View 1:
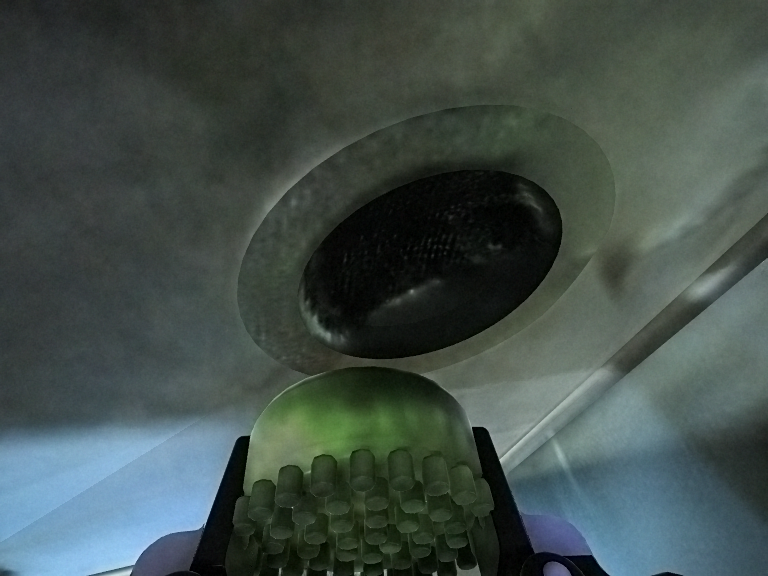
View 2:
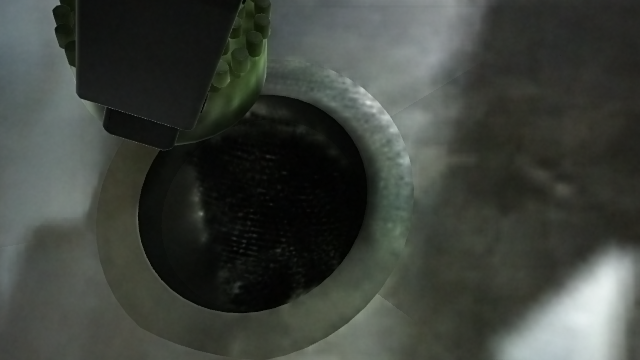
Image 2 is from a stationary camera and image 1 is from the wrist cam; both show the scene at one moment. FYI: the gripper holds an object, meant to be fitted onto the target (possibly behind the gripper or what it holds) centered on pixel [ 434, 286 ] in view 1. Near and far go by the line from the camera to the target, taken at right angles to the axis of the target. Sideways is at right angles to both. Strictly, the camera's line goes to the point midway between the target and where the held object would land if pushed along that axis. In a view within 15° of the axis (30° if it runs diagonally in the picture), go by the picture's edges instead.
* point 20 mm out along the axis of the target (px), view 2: (233, 172)
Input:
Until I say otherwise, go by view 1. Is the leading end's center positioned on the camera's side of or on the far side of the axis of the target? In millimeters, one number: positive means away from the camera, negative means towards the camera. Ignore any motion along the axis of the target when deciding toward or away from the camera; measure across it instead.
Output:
15.7
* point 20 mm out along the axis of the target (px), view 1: (457, 339)
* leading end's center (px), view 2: (174, 77)
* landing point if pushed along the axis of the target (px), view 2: (203, 121)
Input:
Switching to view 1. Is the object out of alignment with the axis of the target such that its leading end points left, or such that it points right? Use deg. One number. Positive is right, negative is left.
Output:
7.3
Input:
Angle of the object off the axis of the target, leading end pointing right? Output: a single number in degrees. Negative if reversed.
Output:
7.3
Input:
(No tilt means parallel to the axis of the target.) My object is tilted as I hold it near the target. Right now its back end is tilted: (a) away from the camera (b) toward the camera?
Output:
b
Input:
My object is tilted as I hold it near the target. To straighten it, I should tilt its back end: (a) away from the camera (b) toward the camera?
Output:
a
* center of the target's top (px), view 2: (249, 195)
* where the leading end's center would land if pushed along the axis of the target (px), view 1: (342, 345)
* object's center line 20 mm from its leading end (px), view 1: (365, 499)
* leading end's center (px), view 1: (362, 431)
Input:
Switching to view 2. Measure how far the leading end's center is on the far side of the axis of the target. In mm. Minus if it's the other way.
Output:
37.6
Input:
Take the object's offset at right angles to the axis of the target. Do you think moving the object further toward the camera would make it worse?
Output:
No
